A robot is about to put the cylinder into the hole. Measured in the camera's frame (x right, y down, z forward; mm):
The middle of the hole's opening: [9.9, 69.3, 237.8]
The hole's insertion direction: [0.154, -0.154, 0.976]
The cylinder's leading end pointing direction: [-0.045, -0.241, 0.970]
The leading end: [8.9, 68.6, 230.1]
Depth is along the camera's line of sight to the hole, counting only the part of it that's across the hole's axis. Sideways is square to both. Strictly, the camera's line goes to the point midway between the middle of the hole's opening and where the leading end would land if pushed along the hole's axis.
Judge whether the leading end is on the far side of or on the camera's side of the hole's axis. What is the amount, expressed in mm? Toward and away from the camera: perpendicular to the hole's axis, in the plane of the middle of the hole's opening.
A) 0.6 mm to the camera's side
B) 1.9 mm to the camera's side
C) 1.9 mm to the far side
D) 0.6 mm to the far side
B
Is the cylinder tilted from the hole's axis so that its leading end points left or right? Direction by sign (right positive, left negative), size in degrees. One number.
-12.2
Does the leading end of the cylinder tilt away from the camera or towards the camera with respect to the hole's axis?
towards
